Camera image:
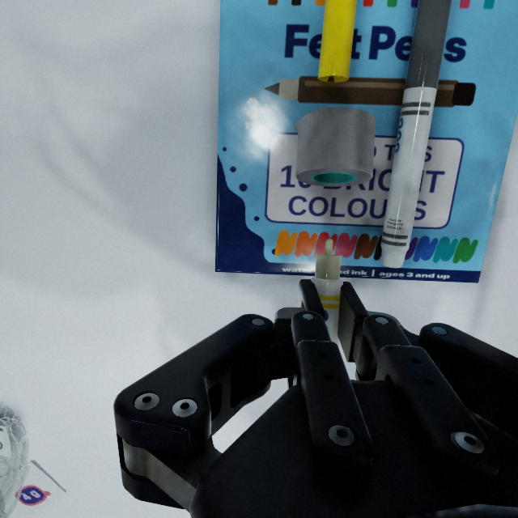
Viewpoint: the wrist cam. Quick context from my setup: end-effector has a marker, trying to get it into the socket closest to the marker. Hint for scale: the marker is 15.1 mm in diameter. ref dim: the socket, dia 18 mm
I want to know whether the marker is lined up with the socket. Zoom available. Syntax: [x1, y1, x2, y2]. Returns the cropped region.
[180, 110, 420, 350]
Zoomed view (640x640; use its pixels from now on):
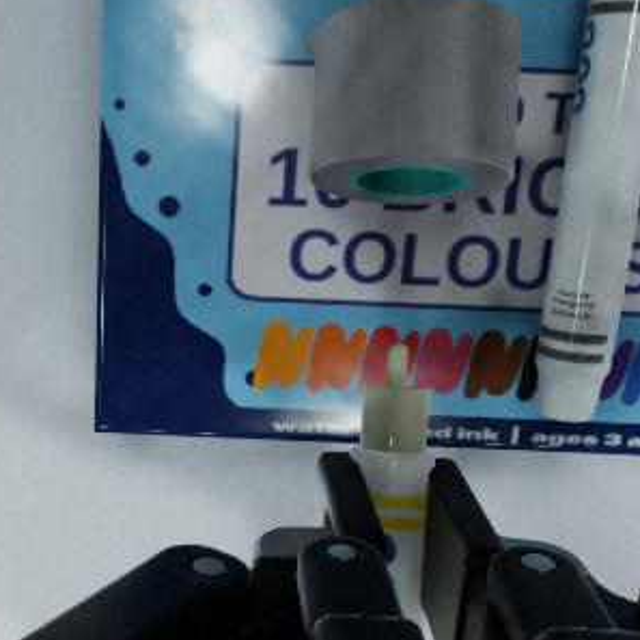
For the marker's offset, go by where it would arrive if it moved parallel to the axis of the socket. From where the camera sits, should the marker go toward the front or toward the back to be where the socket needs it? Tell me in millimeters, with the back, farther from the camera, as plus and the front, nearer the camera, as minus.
-3.3 mm
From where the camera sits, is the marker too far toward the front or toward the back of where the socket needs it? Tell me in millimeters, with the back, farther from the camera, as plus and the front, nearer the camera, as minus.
+3.3 mm
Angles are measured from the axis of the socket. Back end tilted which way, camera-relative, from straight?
Away from the camera.
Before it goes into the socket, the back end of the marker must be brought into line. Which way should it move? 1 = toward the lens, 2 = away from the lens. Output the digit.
1
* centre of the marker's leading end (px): [399, 342]
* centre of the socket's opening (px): [409, 182]
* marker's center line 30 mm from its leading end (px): [388, 510]
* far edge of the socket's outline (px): [408, 194]
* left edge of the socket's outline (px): [356, 181]
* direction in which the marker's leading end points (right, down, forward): [0.05, -1.00, -0.06]
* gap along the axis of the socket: 27.6 mm
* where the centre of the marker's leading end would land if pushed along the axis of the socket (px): [407, 186]
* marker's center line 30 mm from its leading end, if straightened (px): [390, 512]
